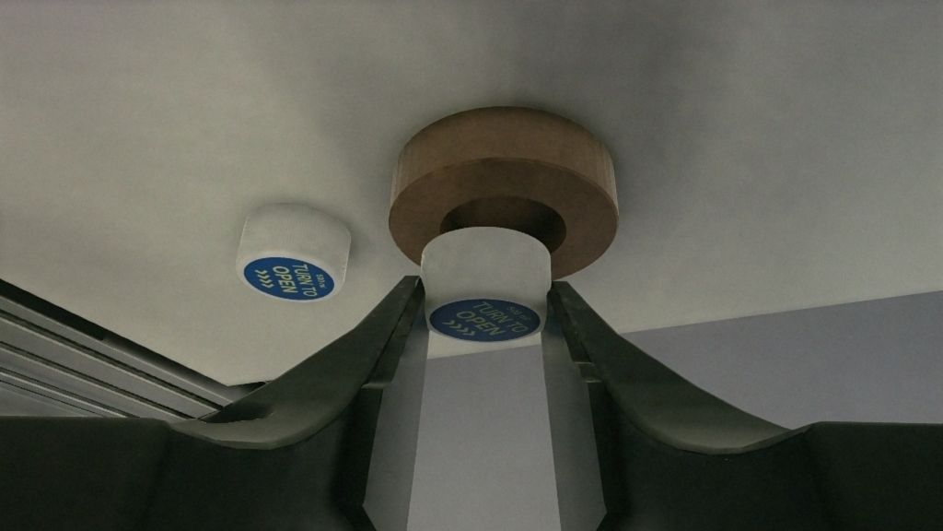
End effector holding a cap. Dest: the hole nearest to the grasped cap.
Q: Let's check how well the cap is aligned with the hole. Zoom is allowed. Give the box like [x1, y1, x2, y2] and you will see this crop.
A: [330, 80, 640, 390]
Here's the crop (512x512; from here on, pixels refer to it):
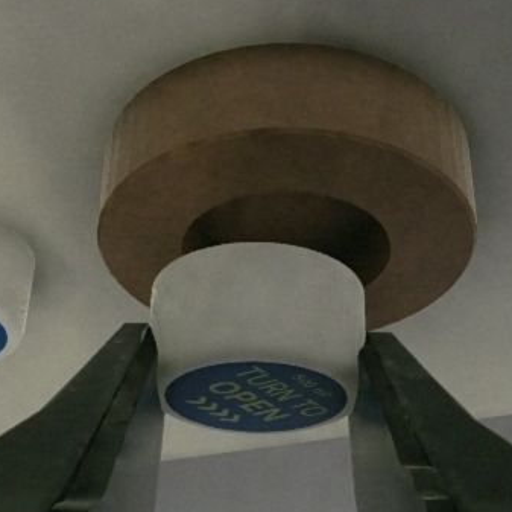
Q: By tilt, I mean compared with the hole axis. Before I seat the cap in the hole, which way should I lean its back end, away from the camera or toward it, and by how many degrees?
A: Toward the camera, by 3 degrees.
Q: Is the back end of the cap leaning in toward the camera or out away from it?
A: away
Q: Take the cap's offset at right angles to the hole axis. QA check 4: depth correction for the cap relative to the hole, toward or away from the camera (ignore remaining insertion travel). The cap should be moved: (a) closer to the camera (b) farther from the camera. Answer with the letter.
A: b
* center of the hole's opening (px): (285, 254)
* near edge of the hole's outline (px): (287, 190)
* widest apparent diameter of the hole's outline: 210 px
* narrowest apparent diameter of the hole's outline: 115 px
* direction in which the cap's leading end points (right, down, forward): [0.03, -0.89, 0.46]
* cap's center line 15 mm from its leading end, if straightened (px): (255, 391)
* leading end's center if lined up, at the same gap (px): (285, 304)
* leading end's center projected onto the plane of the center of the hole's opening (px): (258, 245)
